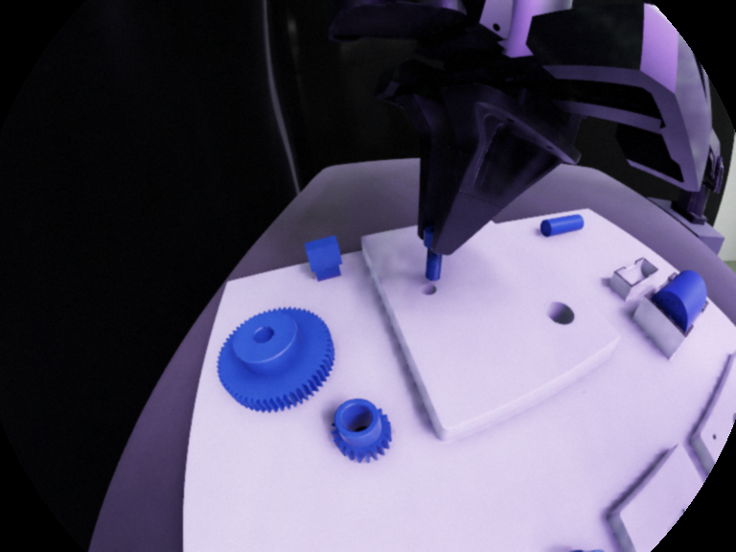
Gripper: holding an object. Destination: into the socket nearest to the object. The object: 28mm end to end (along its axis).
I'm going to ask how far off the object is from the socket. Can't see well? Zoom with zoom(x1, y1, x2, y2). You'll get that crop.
zoom(400, 230, 500, 330)
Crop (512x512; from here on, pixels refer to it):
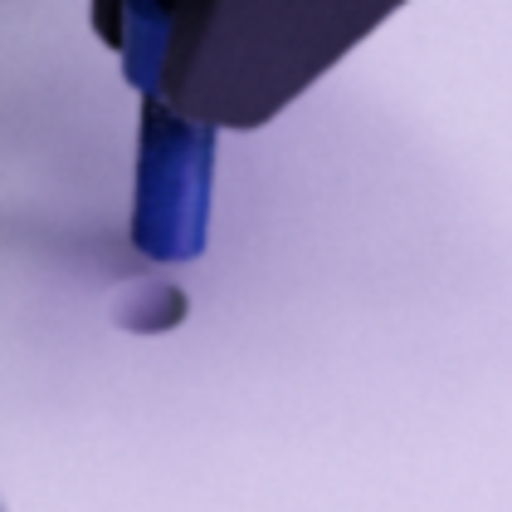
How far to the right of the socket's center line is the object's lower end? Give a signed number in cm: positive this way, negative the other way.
0.23
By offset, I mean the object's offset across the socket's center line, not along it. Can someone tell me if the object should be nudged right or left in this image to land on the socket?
It should be nudged left.
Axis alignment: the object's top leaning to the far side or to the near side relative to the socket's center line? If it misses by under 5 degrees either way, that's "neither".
neither
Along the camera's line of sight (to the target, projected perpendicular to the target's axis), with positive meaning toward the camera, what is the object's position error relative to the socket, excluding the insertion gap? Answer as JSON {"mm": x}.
{"mm": -7.3}
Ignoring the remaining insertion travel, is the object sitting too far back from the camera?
Yes.
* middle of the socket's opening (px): [145, 304]
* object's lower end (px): [168, 242]
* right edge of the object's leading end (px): [206, 244]
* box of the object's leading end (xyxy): [130, 221, 206, 264]
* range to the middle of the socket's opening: 14.7 cm
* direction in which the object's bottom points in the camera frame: [0.07, 0.83, 0.56]
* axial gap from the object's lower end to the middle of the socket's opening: 0.26 cm
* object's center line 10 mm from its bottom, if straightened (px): [170, 165]
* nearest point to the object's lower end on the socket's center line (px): [145, 284]
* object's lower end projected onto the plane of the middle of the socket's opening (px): [167, 262]
